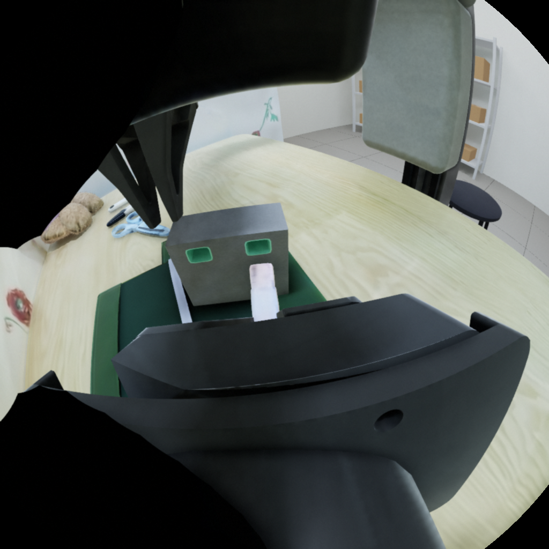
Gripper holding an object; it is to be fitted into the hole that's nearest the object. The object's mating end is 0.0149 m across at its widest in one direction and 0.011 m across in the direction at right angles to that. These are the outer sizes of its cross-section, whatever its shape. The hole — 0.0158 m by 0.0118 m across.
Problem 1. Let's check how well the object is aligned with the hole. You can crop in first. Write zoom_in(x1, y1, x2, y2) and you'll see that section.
zoom_in(200, 220, 310, 330)
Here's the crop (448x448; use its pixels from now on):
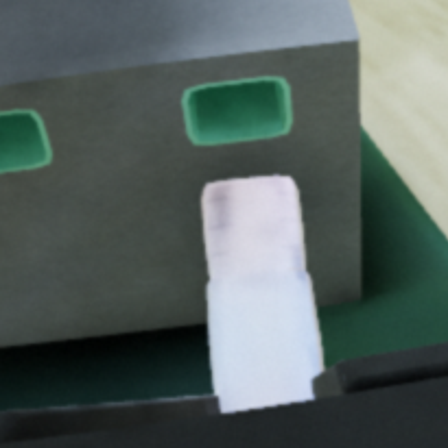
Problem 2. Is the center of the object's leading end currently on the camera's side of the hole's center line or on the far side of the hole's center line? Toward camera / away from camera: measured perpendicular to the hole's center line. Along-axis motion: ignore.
far side
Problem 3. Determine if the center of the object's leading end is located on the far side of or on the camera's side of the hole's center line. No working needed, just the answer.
far side
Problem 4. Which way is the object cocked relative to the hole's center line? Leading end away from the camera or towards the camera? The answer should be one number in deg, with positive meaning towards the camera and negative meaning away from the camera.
4
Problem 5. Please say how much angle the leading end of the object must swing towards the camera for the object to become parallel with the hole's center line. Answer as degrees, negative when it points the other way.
-4
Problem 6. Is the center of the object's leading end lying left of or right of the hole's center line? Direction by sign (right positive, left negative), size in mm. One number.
0
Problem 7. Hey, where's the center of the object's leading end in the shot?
[249, 189]
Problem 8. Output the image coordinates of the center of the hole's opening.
[237, 111]
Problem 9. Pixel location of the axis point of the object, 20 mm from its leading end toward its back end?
[259, 293]
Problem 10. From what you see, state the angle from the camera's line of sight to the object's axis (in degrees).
49
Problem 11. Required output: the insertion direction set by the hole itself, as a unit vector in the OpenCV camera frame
[-0.13, -0.72, 0.68]
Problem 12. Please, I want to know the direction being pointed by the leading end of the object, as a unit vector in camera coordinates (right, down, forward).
[-0.11, -0.77, 0.63]
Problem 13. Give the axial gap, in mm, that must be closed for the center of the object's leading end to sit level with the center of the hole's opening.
14 mm
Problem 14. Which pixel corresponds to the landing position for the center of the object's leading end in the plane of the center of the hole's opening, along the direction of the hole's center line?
[241, 130]
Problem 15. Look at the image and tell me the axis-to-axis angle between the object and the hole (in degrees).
4
